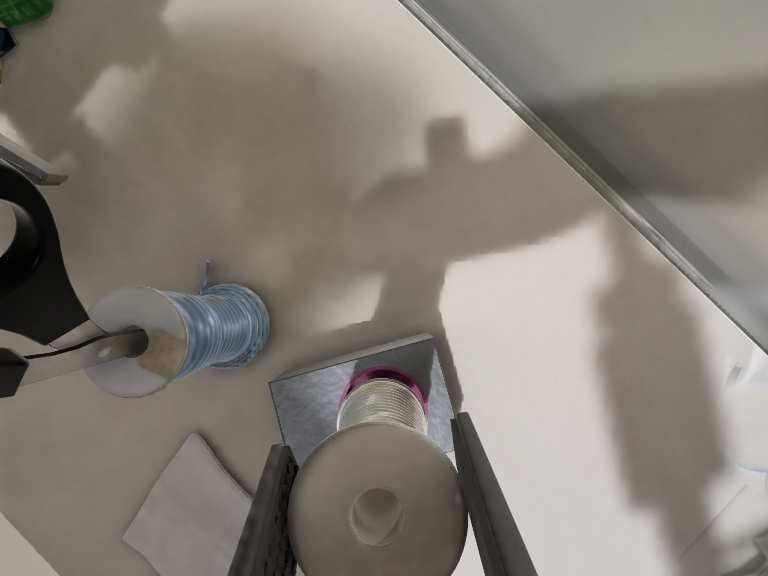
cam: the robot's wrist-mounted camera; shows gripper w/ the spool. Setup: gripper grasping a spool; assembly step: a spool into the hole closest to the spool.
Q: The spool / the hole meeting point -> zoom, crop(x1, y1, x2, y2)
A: crop(250, 266, 560, 576)
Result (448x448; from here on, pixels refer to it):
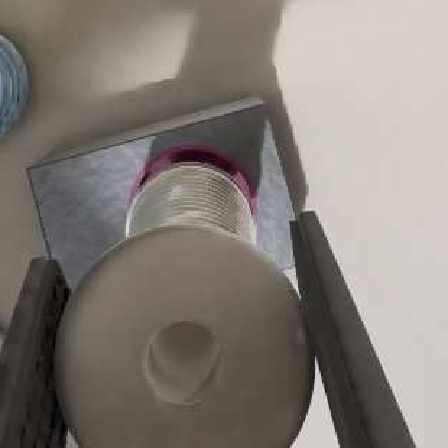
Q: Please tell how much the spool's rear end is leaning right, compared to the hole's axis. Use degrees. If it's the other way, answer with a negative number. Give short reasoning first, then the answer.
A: Leading end at (191, 228)
50 mm back along its center line: (188, 270)
If it were straight, that would be at (189, 285)
The difference has a component of 0.8 px left
At about 3.24 px/mm, that's 0.8 / 3.24 = 0.2 mm
Its rear end leans asin(0.2 / 50) = 0° that way
So: 0
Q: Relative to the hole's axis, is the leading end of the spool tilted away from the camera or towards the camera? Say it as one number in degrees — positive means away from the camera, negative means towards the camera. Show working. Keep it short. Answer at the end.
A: If it were straight, the spool would be seen about 19° from end-on
It's seen about 14° from end-on
Its rear end leans 19 - 14 = 5° towards the camera, so its leading end points away from the camera
So: 5
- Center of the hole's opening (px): (192, 209)
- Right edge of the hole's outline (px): (252, 210)
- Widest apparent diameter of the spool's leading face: 136 px
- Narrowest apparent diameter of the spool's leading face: 130 px
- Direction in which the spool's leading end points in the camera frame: [0.01, 0.12, 0.99]
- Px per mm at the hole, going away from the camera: 2.2
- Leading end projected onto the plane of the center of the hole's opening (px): (191, 208)
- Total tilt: 5°
